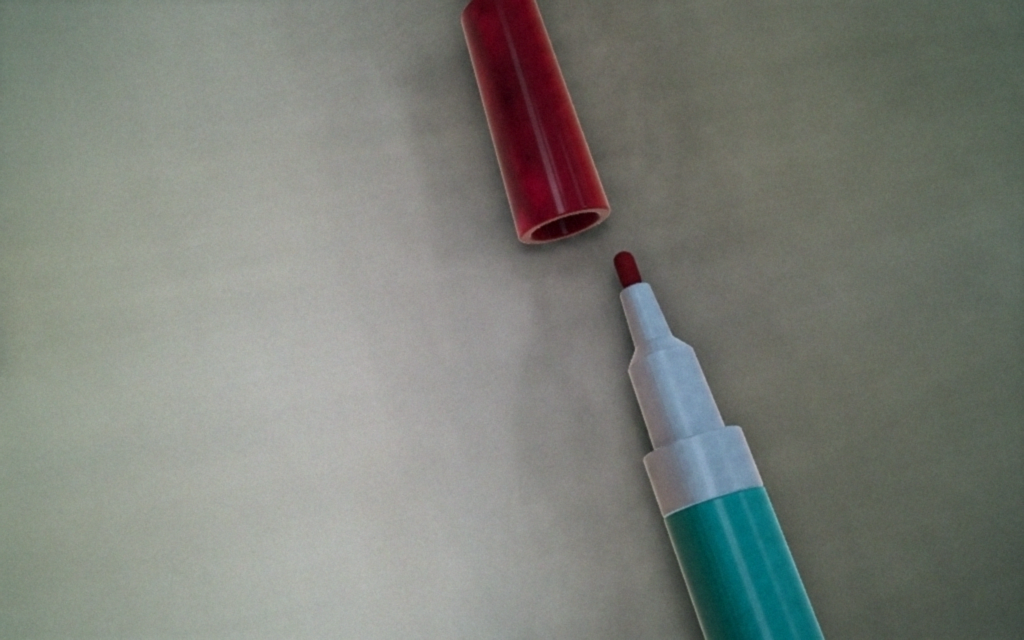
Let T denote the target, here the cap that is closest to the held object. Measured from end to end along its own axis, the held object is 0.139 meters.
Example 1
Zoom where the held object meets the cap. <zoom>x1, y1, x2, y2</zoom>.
<zoom>400, 90, 750, 440</zoom>
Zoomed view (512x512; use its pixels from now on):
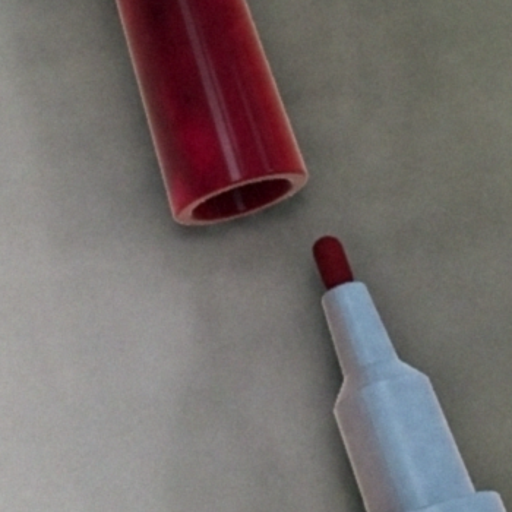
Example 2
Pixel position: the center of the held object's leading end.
[323, 238]
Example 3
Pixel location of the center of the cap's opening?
[241, 200]
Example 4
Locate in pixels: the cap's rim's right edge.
[291, 183]
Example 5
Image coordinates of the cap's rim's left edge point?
[192, 216]
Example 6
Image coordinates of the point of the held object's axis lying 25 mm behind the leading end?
[396, 436]
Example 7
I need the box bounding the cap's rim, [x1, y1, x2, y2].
[192, 179, 291, 219]
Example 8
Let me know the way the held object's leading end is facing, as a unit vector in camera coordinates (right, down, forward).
[-0.28, -0.90, 0.34]
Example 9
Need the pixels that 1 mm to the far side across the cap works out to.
2.1
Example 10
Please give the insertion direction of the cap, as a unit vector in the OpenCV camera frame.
[-0.28, -0.95, 0.16]
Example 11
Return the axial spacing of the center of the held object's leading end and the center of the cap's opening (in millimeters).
7.8 mm
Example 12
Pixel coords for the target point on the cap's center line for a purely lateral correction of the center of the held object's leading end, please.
[260, 260]
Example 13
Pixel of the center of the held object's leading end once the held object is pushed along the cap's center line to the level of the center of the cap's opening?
[303, 176]
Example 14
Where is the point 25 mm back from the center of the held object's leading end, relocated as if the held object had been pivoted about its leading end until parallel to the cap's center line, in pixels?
[388, 444]
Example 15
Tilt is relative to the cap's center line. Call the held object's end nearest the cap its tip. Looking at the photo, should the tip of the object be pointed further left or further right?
It should be pointed further right.
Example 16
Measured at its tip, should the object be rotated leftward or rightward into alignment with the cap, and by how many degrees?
Rightward, 2.1°
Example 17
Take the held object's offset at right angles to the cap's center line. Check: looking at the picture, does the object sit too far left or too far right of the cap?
Too far right
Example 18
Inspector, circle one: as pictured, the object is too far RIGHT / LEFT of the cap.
Right
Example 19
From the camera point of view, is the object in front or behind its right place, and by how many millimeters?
In front, 1.4 mm
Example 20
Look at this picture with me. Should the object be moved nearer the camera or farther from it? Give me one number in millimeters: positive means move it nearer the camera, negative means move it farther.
-1.4 mm
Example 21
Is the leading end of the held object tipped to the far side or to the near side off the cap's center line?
far side
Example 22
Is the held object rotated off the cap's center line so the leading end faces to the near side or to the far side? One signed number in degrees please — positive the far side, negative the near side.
10.9
